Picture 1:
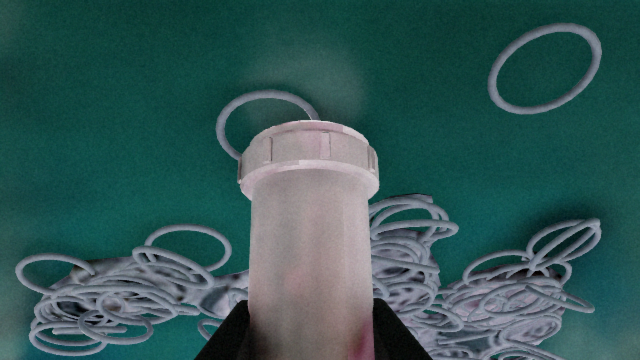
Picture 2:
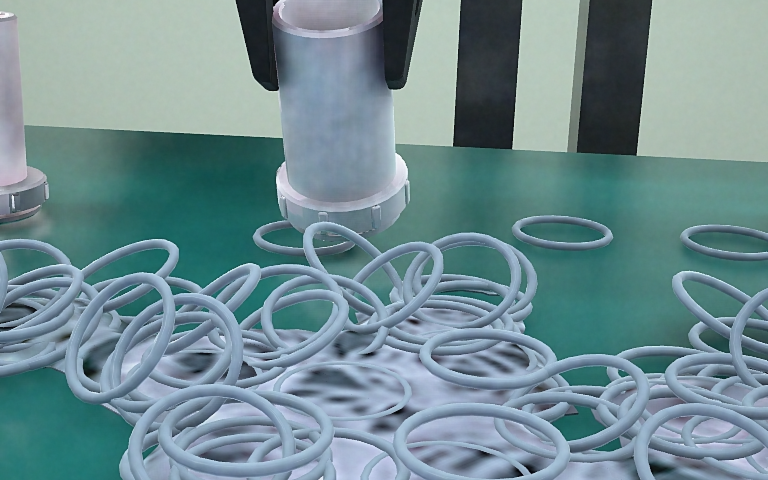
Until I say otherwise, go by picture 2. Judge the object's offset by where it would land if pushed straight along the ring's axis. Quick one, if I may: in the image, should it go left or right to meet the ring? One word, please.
left
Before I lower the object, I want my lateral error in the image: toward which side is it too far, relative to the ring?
The right.
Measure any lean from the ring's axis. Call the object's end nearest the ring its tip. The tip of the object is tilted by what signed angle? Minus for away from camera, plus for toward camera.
-18.2°
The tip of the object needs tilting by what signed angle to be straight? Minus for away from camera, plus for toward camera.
+18.2°
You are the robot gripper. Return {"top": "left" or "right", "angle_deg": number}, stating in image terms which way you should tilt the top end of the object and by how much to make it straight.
{"top": "right", "angle_deg": 5.1}
